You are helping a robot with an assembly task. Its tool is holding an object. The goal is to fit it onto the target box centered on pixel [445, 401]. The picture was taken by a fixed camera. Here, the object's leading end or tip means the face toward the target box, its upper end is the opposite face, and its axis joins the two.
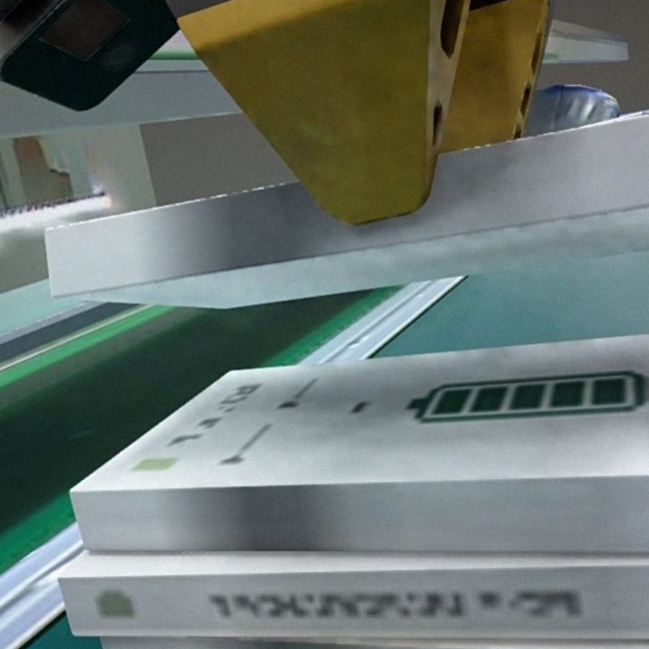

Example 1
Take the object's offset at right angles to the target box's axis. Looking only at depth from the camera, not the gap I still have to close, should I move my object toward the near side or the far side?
Toward the near side.

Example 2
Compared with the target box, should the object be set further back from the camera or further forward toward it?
Further forward

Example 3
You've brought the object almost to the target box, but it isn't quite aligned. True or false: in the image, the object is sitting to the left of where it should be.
False

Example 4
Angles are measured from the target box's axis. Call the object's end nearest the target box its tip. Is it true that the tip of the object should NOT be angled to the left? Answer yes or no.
yes

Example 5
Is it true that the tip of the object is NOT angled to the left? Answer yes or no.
no

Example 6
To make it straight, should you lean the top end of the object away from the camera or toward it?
toward
